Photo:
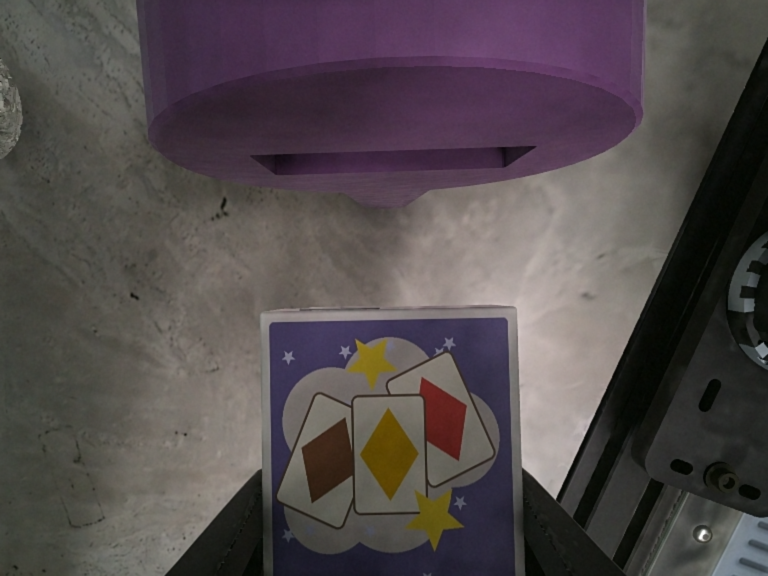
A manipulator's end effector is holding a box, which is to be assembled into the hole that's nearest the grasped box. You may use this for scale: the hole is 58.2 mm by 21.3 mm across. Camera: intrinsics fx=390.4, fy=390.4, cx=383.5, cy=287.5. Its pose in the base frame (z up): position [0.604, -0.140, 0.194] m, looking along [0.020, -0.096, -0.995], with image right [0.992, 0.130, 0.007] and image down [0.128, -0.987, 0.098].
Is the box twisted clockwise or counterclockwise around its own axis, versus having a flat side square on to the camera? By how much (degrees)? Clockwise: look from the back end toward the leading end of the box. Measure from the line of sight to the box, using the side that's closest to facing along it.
clockwise, 1°
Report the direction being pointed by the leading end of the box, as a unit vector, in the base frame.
[-0.15, 0.98, -0.12]
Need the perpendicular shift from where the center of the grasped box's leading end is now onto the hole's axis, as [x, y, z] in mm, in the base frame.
[2.0, 0.3, -0.3]
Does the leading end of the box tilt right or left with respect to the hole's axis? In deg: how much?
right, 1°
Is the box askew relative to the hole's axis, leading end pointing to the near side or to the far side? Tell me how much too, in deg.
far side, 7°
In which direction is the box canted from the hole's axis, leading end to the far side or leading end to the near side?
far side
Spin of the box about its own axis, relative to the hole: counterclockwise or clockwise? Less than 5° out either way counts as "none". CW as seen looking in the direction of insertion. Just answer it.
none
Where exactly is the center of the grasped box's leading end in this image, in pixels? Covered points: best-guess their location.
(387, 306)
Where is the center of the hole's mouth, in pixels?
(391, 162)
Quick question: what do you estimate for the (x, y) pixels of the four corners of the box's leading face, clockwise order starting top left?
(258, 310), (280, 307), (493, 303), (518, 305)
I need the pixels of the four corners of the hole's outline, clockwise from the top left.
(248, 155), (538, 145), (504, 167), (276, 175)
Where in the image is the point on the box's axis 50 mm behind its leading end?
(392, 521)
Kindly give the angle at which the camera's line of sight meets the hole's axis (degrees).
78°
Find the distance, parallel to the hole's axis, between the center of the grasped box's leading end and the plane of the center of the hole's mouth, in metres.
0.0330 m
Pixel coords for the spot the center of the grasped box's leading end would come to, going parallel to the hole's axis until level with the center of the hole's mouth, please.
(383, 162)
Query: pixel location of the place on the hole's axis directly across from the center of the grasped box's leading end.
(396, 305)
